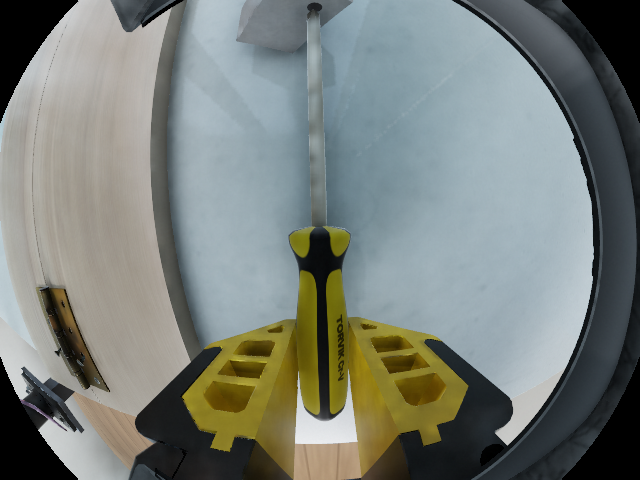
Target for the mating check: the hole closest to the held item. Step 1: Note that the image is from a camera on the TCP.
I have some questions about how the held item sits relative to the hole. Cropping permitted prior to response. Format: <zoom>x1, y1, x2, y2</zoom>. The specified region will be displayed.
<zoom>250, 0, 350, 100</zoom>
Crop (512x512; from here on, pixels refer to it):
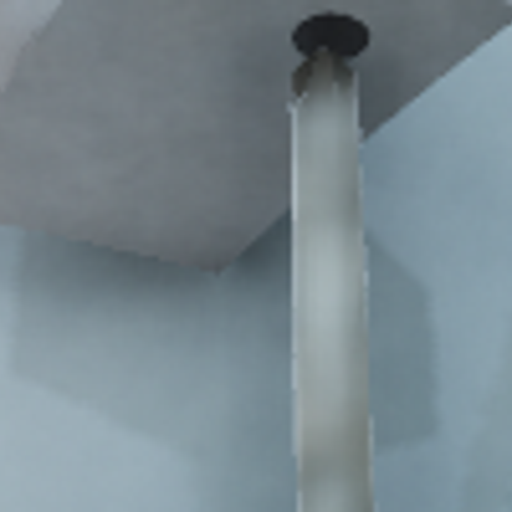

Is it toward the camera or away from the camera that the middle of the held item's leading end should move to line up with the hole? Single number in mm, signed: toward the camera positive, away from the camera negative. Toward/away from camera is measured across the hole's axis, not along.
0.2

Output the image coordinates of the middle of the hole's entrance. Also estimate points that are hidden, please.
(330, 37)

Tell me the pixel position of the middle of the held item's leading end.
(323, 53)

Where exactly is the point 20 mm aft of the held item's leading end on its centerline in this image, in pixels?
(326, 219)

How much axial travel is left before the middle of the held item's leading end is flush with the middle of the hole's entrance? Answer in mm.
2.0 mm

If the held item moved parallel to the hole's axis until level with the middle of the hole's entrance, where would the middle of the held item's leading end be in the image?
(322, 39)

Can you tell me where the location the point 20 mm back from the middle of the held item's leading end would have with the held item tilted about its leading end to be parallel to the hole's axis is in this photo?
(326, 219)
